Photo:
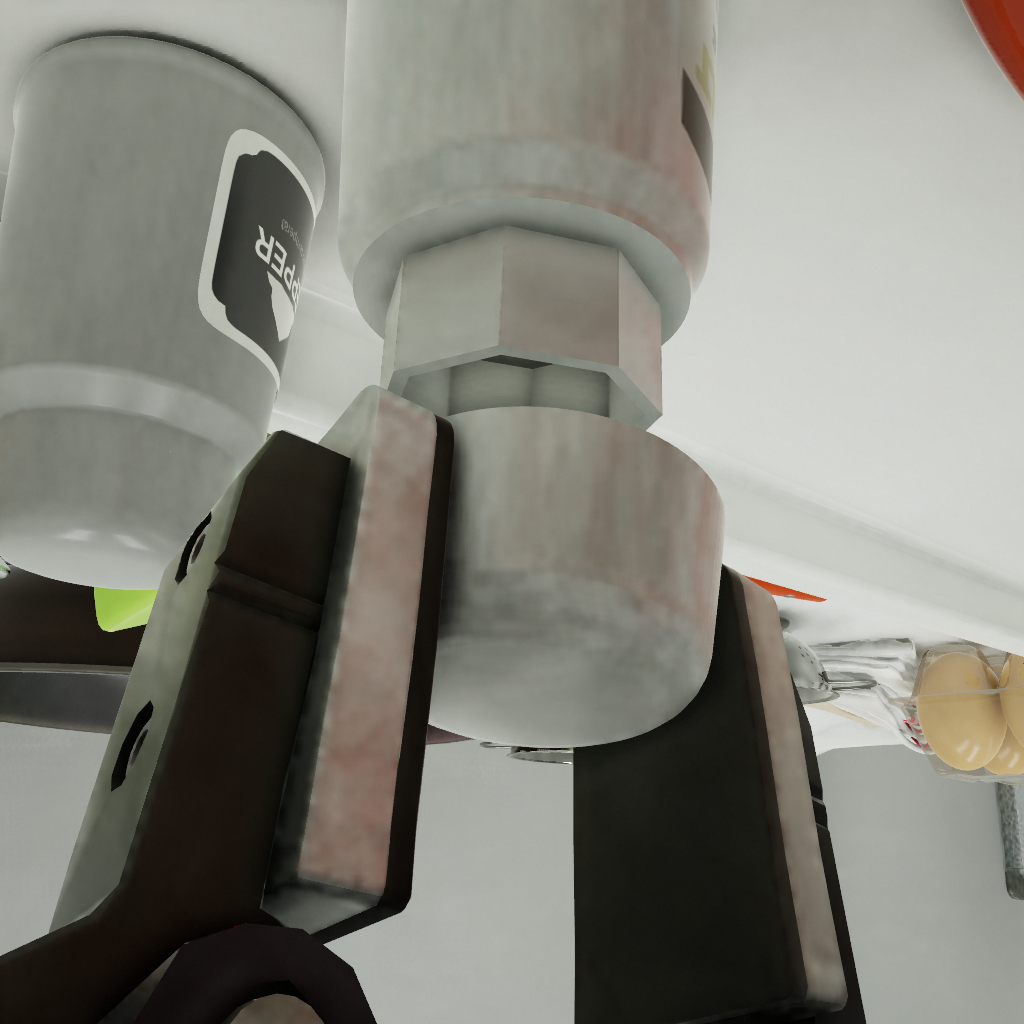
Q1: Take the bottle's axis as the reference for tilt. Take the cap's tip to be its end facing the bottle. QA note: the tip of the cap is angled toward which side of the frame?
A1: Right

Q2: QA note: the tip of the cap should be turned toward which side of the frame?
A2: Left

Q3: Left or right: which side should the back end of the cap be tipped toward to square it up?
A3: Right

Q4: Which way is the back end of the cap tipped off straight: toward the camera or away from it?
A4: The back end is tipped toward the camera.

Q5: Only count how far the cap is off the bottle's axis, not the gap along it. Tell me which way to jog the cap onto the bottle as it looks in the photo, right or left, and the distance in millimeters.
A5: Left, 2 millimeters
